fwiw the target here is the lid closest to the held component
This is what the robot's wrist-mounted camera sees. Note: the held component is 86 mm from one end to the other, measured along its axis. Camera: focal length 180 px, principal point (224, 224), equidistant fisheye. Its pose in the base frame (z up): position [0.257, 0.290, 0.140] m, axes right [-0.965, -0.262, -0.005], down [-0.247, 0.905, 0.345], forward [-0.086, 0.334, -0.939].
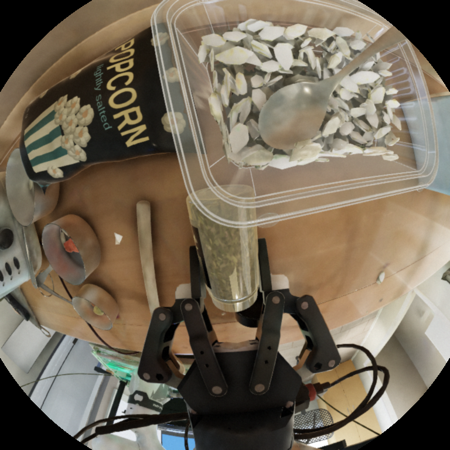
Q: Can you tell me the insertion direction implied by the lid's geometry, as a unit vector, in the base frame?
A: [-0.38, 0.92, 0.01]
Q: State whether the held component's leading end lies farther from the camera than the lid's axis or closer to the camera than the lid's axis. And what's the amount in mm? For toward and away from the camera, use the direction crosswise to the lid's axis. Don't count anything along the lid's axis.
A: 6.1 mm closer
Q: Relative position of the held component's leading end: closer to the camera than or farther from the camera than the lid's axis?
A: Closer
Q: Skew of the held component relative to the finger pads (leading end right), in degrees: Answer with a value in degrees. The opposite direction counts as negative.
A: 1
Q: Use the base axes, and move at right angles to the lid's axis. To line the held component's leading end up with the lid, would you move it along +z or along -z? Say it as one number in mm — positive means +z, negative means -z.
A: -5.5
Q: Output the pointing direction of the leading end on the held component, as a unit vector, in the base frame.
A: [-0.39, 0.92, -0.05]
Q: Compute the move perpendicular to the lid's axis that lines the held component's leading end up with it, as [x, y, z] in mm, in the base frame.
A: [-17.7, -7.3, -5.5]
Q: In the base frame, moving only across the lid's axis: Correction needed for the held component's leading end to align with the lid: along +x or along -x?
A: -x
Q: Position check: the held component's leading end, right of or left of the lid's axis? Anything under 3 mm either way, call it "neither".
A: Left
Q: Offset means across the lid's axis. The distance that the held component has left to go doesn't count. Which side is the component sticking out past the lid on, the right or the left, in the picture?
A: left
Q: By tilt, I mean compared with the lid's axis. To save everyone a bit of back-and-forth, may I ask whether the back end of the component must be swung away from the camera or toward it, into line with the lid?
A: Away
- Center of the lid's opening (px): (257, 301)
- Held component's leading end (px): (234, 294)
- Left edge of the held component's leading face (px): (212, 296)
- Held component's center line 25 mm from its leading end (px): (231, 271)
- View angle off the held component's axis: 45°
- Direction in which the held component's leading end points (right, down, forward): [0.13, 0.91, 0.39]
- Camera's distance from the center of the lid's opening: 16.8 cm
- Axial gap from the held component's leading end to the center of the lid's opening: 16.1 mm
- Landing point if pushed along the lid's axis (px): (236, 307)
